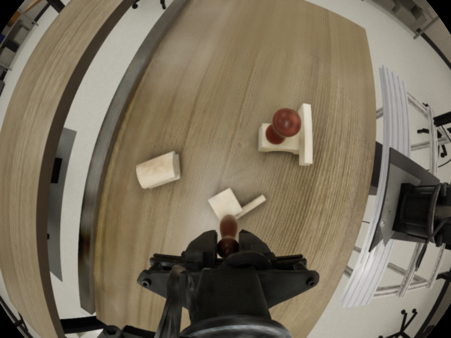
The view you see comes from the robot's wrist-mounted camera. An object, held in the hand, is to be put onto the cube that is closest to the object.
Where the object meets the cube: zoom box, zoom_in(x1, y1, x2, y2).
zoom_in(160, 160, 270, 270)
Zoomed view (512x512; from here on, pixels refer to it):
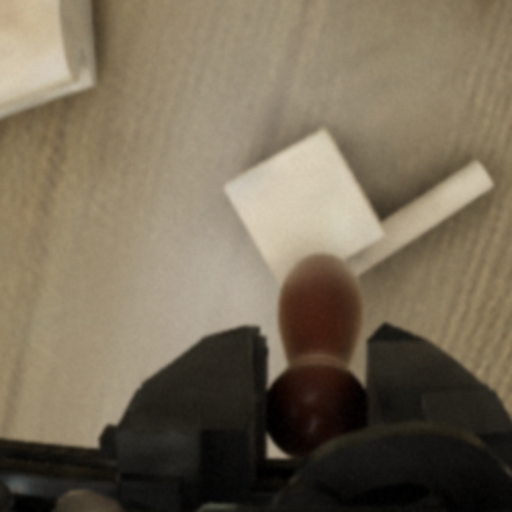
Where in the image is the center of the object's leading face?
(321, 286)
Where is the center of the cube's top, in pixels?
(304, 212)
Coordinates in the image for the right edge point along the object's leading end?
(358, 286)
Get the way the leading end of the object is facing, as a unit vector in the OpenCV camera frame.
[0.03, -0.06, 1.00]
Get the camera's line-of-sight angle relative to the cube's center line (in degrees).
8
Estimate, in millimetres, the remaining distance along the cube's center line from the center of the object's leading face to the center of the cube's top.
Unclear when looking along the axis: roughly 0 to 8 mm. A look from the side would help.
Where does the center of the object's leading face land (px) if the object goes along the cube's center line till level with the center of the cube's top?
(321, 283)
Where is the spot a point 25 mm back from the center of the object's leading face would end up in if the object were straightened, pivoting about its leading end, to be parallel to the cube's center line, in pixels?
(321, 311)
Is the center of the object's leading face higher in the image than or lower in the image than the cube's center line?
lower
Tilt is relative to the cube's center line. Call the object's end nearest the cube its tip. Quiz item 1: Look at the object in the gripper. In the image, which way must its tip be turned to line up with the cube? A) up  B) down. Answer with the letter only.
B
